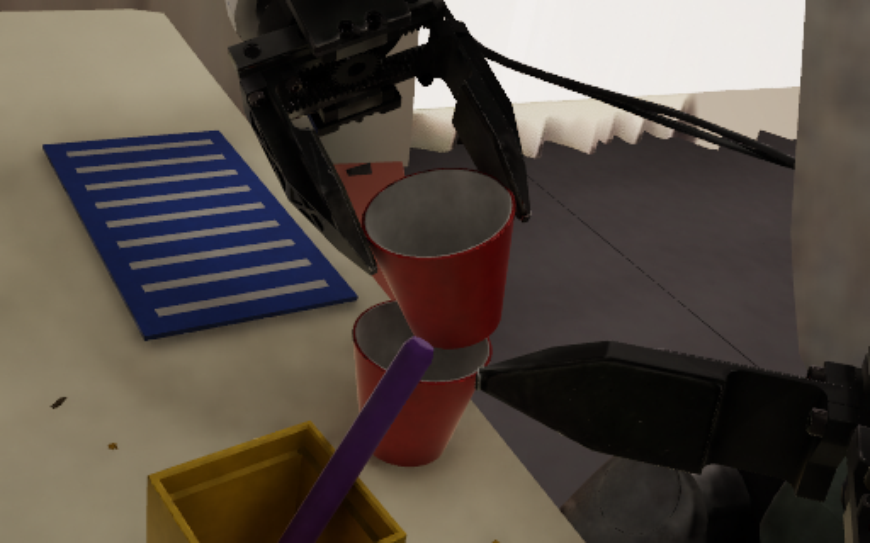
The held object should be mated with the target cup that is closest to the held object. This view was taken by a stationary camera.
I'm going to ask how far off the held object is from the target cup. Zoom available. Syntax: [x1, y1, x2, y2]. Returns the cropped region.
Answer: [280, 140, 580, 440]
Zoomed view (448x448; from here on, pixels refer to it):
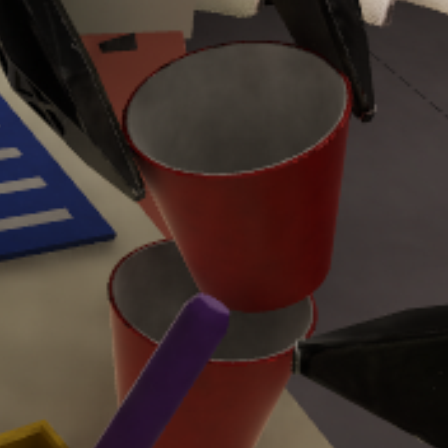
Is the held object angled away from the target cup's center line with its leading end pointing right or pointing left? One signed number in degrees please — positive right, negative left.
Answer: +16
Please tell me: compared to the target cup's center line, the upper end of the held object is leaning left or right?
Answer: left
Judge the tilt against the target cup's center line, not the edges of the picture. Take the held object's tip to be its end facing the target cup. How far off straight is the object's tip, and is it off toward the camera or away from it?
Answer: 9°, away from the camera
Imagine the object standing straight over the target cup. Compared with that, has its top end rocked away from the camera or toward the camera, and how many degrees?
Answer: Toward the camera, 9 degrees.
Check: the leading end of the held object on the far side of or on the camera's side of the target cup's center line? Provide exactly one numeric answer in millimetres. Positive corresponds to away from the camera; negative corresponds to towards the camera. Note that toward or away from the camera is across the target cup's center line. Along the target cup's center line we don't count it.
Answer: +4.5
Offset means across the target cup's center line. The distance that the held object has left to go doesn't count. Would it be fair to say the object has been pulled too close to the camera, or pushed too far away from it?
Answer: pushed
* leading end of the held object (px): (262, 264)
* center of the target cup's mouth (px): (213, 296)
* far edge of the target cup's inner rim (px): (225, 243)
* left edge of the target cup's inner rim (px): (115, 276)
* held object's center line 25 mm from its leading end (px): (249, 188)
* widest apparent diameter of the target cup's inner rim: 198 px
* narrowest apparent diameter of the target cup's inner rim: 115 px
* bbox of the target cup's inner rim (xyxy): [114, 241, 310, 359]
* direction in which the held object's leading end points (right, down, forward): [0.13, 0.77, 0.63]
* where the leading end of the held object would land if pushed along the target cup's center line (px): (255, 295)
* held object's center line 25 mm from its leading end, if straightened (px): (279, 181)
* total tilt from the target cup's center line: 19°
